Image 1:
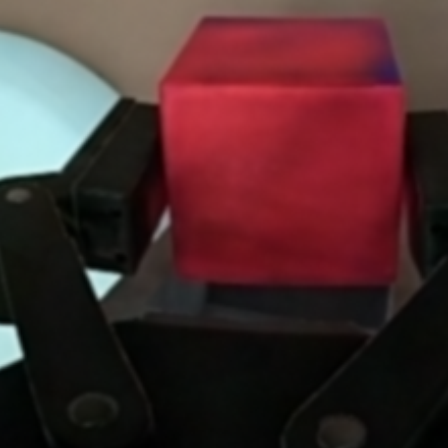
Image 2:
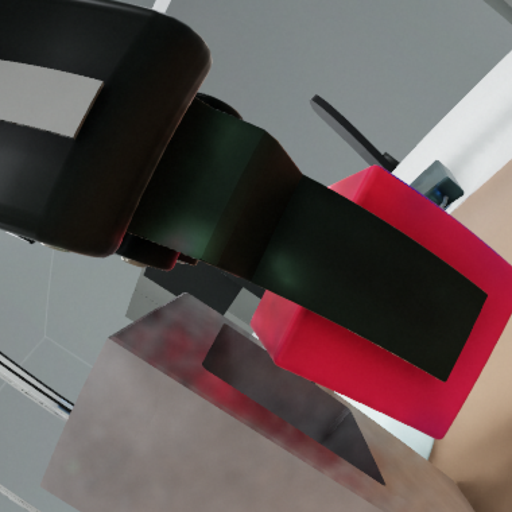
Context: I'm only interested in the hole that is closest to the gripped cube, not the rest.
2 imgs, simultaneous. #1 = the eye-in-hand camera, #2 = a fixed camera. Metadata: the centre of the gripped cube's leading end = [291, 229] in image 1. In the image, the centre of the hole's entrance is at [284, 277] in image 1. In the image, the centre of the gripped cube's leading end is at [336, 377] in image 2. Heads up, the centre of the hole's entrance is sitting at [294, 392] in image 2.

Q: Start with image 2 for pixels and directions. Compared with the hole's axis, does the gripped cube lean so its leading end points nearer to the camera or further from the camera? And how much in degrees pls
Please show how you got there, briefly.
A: If it were straight, the gripped cube would be seen about 82° from end-on
It's seen about 83° from end-on
Its rear end leans 83 - 82 = 1° further from the camera, so its leading end points nearer to the camera
Answer: nearer, 1°

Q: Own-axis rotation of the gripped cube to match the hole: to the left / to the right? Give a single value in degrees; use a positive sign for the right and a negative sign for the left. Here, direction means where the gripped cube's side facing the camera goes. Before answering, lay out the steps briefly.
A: Across its leading end, its midline runs from [257, 341] to [403, 410]
Matched to the hole, that would run from [256, 339] to [407, 413]
So it's rolled about 7° to the right
Answer: -7

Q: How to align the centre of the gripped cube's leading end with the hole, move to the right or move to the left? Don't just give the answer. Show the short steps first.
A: Leading end at [336, 377], hole at [294, 392]
Gap along the axis ≈ 10.5 mm
Pushed straight in, it lands at [314, 405]
Its miss has a component of 23.4 px to the right
Scale that way ≈ 3.48 px/mm
Offset = 23.4 / 3.48 = 6.7 mm
Answer: left

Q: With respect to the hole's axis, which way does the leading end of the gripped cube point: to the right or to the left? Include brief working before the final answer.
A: Leading end at [336, 377]
30 mm back along its center line: [385, 284]
If it were straight, that would be at [402, 295]
The difference has a component of 19.4 px to the left
At about 3.62 px/mm, that's 19.4 / 3.62 = 5.4 mm
Its rear end leans asin(5.4 / 30) = 10° that way, so its leading end points to the right
Answer: right

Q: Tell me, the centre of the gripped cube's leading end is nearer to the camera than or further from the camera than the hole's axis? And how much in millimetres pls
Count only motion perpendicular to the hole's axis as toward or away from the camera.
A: further, 2.5 mm

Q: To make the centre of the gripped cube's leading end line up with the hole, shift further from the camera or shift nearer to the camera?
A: nearer

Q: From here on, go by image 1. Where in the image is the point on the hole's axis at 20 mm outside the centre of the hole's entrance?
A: [291, 205]

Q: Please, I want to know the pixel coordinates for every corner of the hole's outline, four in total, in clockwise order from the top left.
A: [210, 220], [396, 246], [388, 348], [143, 306]

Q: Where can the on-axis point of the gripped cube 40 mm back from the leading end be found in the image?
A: [287, 84]

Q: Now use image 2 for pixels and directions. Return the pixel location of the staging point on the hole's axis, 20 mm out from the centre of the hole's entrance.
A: [338, 337]

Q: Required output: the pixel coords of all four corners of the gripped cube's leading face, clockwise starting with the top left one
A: [247, 326], [373, 385], [443, 444], [271, 365]

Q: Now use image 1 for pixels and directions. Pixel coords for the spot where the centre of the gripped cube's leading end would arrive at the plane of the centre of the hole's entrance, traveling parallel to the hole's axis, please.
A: [287, 264]

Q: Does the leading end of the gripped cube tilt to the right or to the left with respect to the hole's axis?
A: right

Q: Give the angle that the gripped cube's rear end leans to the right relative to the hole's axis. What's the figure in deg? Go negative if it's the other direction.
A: -6
